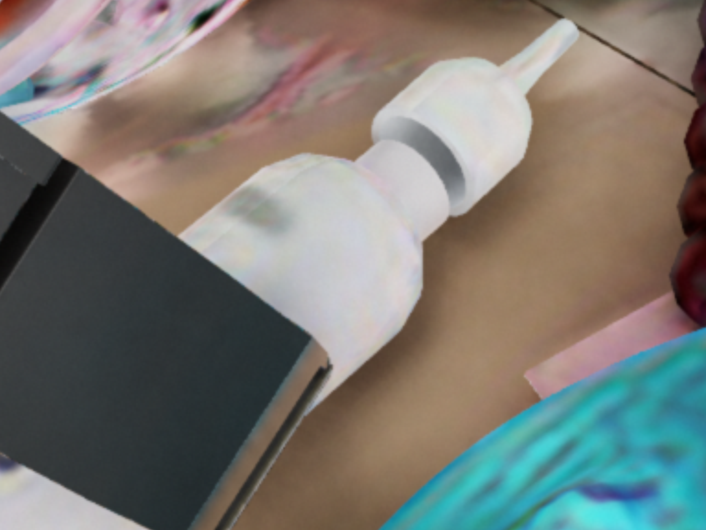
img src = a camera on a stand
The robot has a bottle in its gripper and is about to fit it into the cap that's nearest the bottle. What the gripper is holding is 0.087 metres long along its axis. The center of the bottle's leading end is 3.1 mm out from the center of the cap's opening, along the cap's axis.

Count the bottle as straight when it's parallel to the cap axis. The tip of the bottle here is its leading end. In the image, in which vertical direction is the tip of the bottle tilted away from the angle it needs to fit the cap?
Down
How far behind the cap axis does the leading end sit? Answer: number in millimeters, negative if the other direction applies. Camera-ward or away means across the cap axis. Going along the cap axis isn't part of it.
1.3
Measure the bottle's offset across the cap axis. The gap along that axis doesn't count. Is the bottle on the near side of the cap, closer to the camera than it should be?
No
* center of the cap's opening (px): [421, 162]
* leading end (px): [409, 183]
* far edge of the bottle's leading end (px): [390, 201]
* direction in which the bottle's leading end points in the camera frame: [0.72, -0.61, 0.33]
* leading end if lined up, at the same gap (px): [408, 175]
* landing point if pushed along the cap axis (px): [423, 171]
